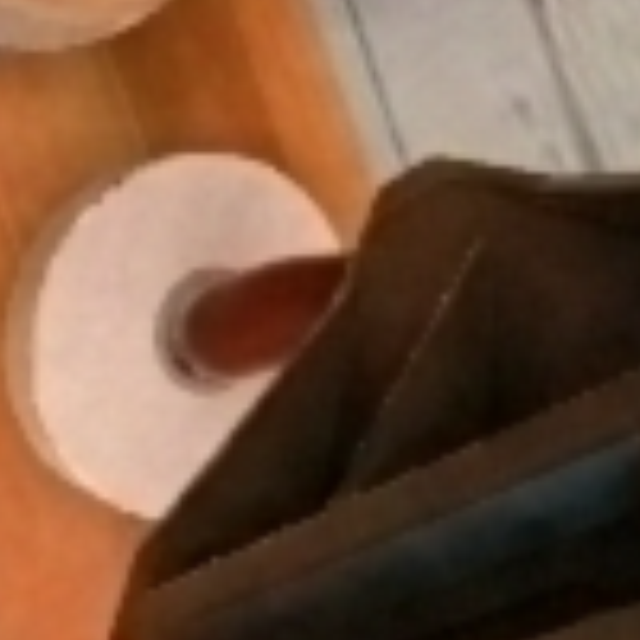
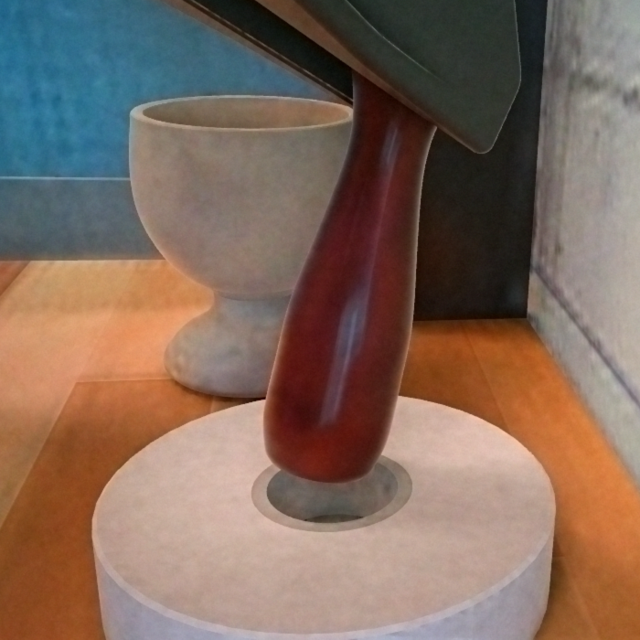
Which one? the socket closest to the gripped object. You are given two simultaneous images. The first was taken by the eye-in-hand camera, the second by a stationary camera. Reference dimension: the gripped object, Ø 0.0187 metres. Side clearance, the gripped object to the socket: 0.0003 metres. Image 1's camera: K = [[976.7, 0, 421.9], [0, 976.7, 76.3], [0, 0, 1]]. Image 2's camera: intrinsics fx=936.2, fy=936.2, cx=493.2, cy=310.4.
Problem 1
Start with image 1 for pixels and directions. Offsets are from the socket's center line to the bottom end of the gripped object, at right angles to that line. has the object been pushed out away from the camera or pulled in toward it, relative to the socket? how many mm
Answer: pulled in toward the camera, 2.0 mm

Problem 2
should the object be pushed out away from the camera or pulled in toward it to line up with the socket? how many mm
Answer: pushed out away from the camera, 2.0 mm

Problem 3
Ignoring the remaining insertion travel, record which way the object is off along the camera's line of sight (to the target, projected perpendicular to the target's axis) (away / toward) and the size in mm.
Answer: Toward, 2.0 mm

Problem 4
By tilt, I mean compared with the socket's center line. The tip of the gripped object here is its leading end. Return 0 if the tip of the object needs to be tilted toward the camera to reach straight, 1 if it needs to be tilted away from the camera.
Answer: 1

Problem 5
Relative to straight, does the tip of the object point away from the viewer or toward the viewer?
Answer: toward

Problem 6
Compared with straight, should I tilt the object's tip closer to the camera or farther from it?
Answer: Farther from the camera.

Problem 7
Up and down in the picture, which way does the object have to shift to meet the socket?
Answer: Up

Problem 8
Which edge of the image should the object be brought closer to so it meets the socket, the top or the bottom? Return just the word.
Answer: top

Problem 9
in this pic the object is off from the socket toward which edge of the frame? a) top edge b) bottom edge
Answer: b

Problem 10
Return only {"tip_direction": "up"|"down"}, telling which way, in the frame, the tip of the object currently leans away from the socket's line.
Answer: {"tip_direction": "down"}
